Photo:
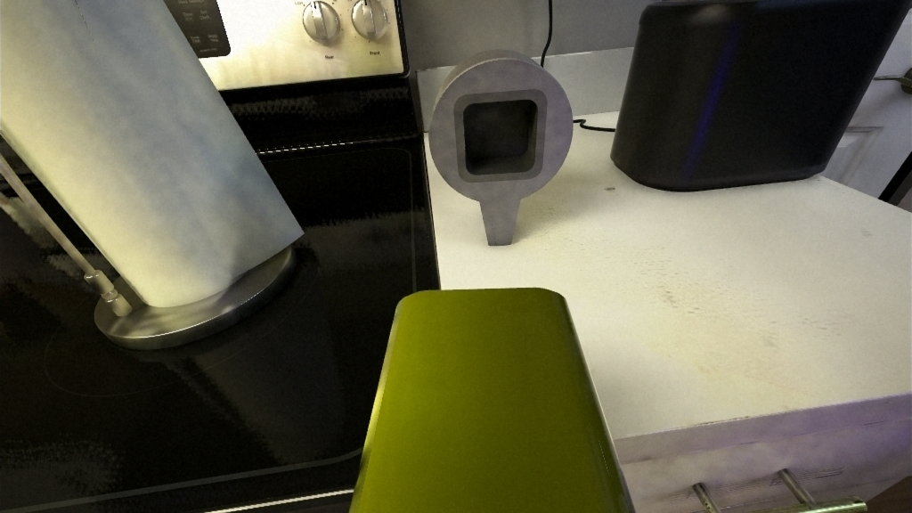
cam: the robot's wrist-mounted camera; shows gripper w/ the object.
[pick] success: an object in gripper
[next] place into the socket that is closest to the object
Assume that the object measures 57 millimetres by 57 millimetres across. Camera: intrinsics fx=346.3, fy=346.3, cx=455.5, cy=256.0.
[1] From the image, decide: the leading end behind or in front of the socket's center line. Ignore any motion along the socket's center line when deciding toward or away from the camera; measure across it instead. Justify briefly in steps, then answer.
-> Leading end at [481, 340], socket at [500, 139]
Gap along the axis ≈ 208.6 mm
Pushed straight in, it lands at [470, 149]
Its miss has a component of 3.5 px away from the viewer
Scale that way ≈ 1.16 px/mm
Offset = 3.5 / 1.16 = 3.0 mm
Final answer: Behind

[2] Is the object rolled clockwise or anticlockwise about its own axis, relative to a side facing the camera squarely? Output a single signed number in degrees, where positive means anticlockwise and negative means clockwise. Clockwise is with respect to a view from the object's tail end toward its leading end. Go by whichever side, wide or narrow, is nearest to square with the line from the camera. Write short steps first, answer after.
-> Across its leading end, its midline runs from [410, 341] to [554, 339]
Square to the camera, that would run from [410, 342] to [554, 338]
So it's rolled about 0°
Final answer: 0

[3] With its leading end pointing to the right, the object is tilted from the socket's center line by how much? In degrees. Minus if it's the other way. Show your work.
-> Leading end at [481, 340]
30 mm back along its center line: [484, 418]
If it were straight, that would be at [486, 417]
The difference has a component of 1.3 px to the left
At about 3.25 px/mm, that's 1.3 / 3.25 = 0.4 mm
Its tail end leans asin(0.4 / 30) = 1° that way, so its leading end points to the right
Final answer: 1

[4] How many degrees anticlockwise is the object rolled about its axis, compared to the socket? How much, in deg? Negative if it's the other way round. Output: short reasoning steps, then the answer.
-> Across its leading end, its midline runs from [410, 341] to [554, 339]
Matched to the socket, that would run from [410, 342] to [554, 338]
So it's rolled about 1° clockwise
Final answer: -1

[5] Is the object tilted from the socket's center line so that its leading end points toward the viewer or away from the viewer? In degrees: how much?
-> 0°

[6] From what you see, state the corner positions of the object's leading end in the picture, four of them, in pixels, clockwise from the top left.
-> [399, 288], [563, 284], [547, 381], [419, 382]

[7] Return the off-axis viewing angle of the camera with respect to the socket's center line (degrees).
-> 19°

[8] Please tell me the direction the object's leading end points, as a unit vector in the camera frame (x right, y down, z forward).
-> [0.03, -0.60, 0.80]
